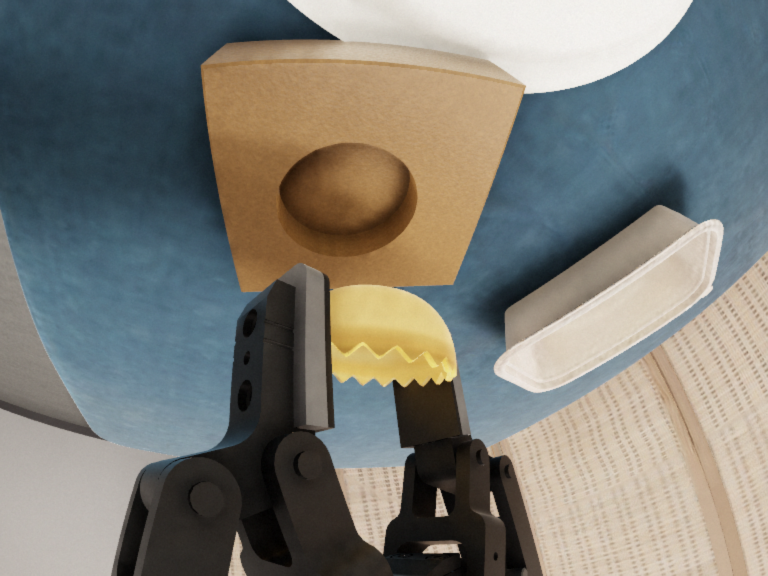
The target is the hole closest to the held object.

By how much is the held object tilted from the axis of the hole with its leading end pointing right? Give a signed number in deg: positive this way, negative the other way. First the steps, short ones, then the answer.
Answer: Leading end at (374, 300)
20 mm back along its center line: (369, 369)
If it were straight, that would be at (385, 362)
The difference has a component of 17.6 px left
At about 3.81 px/mm, that's 17.6 / 3.81 = 4.6 mm
Its rear end leans asin(4.6 / 20) = 13° that way, so its leading end points right
Answer: +13
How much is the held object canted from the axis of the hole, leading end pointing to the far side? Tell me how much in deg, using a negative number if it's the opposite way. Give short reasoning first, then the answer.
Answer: If it were straight, the held object would be seen about 53° from end-on
It's seen about 69° from end-on
Its rear end leans 69 - 53 = 16° to the far side, so its leading end points to the near side
Answer: -16
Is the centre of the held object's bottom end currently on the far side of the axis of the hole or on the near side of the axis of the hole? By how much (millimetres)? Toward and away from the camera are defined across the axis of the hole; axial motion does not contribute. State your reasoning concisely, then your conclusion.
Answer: Leading end at (374, 300), hole at (347, 206)
Gap along the axis ≈ 37.1 mm
Pushed straight in, it lands at (360, 219)
Its miss has a component of 15.1 px to the far side
Scale that way ≈ 2.22 px/mm
Offset = 15.1 / 2.22 = 6.8 mm
Answer: Far side, 6.8 mm
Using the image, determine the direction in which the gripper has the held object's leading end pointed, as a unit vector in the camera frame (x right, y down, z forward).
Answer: [0.07, -0.91, 0.40]
